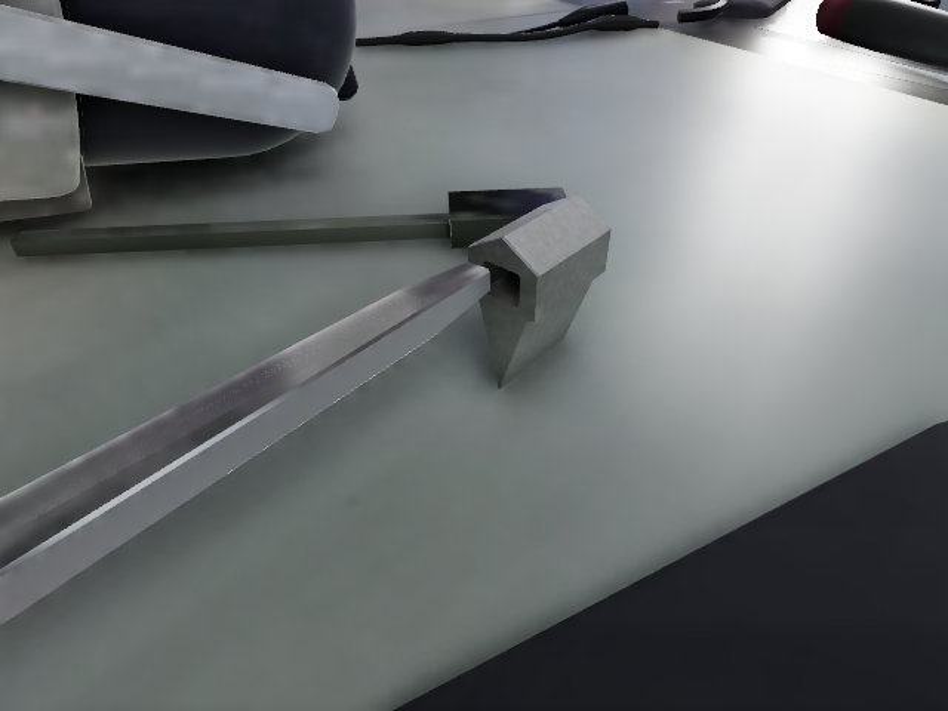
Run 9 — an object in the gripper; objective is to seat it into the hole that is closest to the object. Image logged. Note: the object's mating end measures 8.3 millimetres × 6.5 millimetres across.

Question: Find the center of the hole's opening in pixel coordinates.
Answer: [500, 283]

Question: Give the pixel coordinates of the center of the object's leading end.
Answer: [478, 276]

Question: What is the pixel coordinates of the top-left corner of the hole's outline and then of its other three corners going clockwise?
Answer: [482, 259], [520, 275], [518, 308], [482, 291]

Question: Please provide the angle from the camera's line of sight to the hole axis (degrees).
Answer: 49

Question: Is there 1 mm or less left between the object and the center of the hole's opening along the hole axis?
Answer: no

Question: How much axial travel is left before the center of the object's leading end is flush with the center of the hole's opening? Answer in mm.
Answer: 4.9 mm

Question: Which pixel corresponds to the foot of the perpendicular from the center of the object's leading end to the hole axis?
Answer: [484, 294]

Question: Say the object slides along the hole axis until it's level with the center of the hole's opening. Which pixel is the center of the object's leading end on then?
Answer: [495, 266]

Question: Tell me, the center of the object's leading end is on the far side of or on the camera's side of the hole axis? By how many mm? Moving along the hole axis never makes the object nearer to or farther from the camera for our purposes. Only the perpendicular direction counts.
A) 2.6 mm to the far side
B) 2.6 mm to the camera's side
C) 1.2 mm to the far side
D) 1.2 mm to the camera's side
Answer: D

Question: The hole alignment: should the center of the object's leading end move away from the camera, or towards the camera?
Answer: away

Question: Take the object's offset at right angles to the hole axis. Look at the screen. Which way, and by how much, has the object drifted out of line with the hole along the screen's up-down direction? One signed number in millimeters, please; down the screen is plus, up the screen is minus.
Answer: -3.4 mm

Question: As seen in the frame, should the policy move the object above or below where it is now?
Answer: Below

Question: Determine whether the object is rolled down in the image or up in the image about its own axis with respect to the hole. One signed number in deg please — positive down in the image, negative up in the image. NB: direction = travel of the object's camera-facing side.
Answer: -4
